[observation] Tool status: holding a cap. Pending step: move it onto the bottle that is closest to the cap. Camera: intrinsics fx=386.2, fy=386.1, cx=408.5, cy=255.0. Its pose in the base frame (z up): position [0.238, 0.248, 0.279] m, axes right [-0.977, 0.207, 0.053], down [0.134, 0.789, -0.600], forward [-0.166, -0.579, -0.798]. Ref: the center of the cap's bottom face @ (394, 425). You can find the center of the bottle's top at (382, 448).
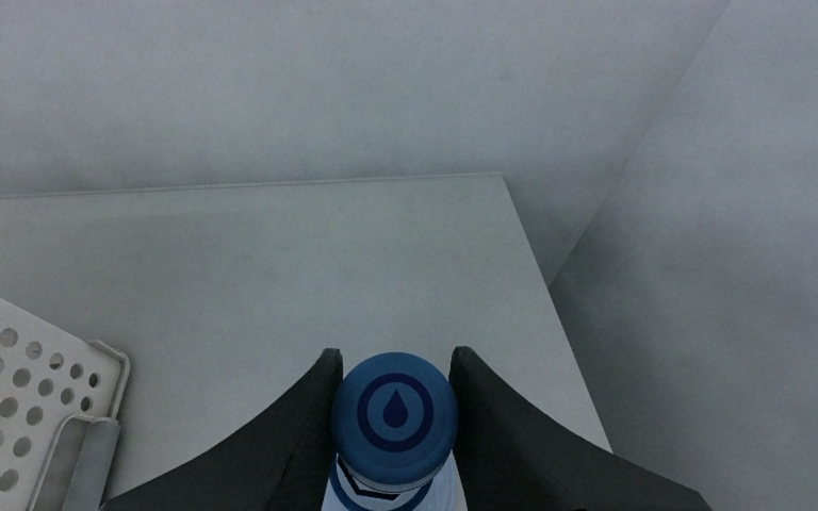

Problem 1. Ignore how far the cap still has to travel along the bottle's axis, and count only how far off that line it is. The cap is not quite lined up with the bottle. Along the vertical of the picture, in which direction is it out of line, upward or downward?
Upward

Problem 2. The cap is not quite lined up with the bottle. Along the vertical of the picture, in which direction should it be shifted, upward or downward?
Downward

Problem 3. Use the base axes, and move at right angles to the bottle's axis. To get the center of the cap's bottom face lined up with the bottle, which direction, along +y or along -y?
+y

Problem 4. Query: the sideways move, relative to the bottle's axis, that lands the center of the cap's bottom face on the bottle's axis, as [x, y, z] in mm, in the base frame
[3.7, 2.9, 0.0]

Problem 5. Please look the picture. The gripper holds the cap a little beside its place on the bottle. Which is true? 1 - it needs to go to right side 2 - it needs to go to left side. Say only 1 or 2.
2

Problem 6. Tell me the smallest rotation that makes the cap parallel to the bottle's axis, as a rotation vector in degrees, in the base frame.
[-1, 0, 0]

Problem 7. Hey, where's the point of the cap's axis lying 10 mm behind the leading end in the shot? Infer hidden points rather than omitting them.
(395, 414)

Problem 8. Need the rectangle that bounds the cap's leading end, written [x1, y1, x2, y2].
[334, 367, 453, 494]

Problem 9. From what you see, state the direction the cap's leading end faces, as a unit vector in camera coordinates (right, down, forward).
[-0.05, 0.61, 0.79]

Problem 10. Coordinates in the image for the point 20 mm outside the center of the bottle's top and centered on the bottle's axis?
(382, 431)

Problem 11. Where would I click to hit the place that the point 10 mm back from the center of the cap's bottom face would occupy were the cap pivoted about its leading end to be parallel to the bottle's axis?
(395, 414)

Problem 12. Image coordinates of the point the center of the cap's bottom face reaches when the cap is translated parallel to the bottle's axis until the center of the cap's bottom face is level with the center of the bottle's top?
(393, 434)
